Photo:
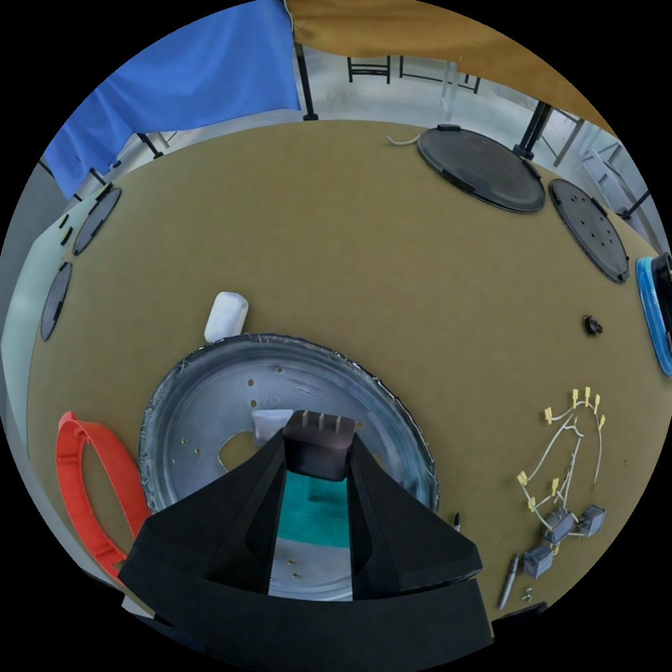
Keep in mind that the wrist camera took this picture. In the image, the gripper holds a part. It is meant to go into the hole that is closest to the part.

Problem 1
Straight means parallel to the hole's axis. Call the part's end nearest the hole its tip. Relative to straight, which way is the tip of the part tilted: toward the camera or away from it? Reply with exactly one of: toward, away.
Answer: away

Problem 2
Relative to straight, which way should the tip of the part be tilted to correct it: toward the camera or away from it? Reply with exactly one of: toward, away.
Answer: toward

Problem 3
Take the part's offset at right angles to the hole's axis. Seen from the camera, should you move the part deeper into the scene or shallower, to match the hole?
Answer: Deeper

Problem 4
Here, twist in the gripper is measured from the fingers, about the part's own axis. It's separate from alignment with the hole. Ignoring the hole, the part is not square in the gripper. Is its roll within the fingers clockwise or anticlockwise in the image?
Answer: Clockwise

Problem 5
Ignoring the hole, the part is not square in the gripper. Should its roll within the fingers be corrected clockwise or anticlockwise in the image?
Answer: Anticlockwise

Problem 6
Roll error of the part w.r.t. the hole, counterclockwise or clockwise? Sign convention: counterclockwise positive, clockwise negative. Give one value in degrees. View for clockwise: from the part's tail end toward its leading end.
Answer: -4

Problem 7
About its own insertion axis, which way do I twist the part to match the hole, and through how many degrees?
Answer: Counterclockwise, through 4 degrees.

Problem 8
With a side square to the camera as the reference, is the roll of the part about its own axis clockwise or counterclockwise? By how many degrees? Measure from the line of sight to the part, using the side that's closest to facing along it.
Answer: 13 degrees clockwise

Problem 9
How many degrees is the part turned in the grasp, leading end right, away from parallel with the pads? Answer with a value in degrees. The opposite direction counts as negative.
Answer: 0
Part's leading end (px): (318,461)
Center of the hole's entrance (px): (332,490)
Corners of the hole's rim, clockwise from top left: (309,475), (359,480), (358,506), (300,499)
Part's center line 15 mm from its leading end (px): (319,438)
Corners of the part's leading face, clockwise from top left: (297,441), (351,451), (344,483), (282,470)
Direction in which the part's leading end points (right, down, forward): [-0.06, 0.95, 0.29]
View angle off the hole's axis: 49 degrees
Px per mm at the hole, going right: 1.8
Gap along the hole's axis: 27.5 mm
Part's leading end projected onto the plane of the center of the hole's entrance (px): (317,502)
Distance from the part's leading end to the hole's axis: 12.9 mm
